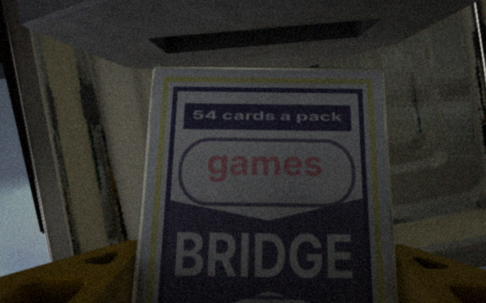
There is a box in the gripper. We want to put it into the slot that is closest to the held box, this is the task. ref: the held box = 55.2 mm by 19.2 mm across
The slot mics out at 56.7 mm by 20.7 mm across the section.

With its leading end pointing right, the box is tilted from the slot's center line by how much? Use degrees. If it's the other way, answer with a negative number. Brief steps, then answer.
Leading end at (267, 79)
50 mm back along its center line: (264, 283)
If it were straight, that would be at (284, 267)
The difference has a component of 19.1 px left
At about 4.04 px/mm, that's 19.1 / 4.04 = 4.7 mm
Its rear end leans asin(4.7 / 50) = 5° that way, so its leading end points right
Final answer: 5
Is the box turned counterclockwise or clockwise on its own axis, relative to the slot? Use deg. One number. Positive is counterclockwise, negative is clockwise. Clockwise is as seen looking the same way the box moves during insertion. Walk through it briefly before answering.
Across its leading end, its midline runs from (161, 77) to (373, 80)
Matched to the slot, that would run from (161, 77) to (372, 80)
So it's rolled about 1° counterclockwise
Final answer: 1
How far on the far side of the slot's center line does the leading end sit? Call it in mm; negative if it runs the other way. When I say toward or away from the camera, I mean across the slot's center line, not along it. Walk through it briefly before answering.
Leading end at (267, 79), slot at (264, 37)
Gap along the axis ≈ 11.4 mm
Pushed straight in, it lands at (263, 35)
Its miss has a component of 2.0 px toward the camera
Scale that way ≈ 0.82 px/mm
Offset = 2.0 / 0.82 = 2.4 mm
Final answer: -2.4
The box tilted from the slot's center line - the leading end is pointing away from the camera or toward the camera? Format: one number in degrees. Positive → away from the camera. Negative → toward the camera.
15
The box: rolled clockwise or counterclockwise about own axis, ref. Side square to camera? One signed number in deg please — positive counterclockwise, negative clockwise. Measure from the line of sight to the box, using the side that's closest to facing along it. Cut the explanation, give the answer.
0
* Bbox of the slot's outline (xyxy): [146, 18, 382, 53]
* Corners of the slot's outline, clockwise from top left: (146, 38), (382, 18), (358, 37), (167, 53)
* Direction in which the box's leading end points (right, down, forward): [0.01, -0.97, 0.23]
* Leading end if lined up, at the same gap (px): (267, 80)
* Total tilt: 16°
